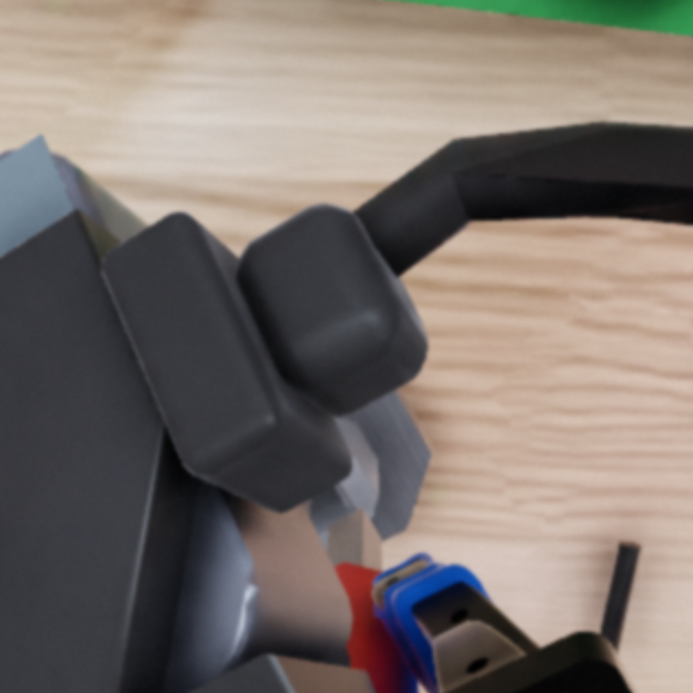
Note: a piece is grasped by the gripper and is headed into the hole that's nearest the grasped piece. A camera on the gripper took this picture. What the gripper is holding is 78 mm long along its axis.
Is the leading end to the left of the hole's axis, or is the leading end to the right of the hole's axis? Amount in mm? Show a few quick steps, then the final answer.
Leading end at (355, 528), hole at (316, 502)
Gap along the axis ≈ 18.7 mm
Pushed straight in, it lands at (356, 490)
Its miss has a component of 39.4 px right
Scale that way ≈ 4.88 px/mm
Offset = 39.4 / 4.88 = 8.1 mm
So: Right, 8.1 mm

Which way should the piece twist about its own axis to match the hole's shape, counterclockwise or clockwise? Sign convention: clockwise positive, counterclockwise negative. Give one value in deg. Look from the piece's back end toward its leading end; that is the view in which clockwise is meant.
+1

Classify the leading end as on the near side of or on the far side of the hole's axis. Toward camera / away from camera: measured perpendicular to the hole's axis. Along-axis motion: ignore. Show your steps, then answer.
Leading end at (355, 528), hole at (316, 502)
Gap along the axis ≈ 18.7 mm
Pushed straight in, it lands at (356, 490)
Its miss has a component of 15.3 px to the near side
Scale that way ≈ 4.48 px/mm
Offset = 15.3 / 4.48 = 3.4 mm
So: Near side

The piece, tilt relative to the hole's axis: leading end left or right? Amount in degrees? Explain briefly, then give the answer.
Leading end at (355, 528)
30 mm back along its center line: (353, 602)
If it were straight, that would be at (353, 602)
The difference has a component of 0.1 px left
At about 5.88 px/mm, that's 0.1 / 5.88 = 0.0 mm
Its back end leans asin(0.0 / 30) = 0° that way
So: 0°

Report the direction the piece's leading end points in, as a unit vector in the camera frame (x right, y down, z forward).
[-0.03, -0.46, 0.89]

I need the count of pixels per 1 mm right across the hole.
4.9

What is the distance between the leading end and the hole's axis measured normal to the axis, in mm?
8.8 mm
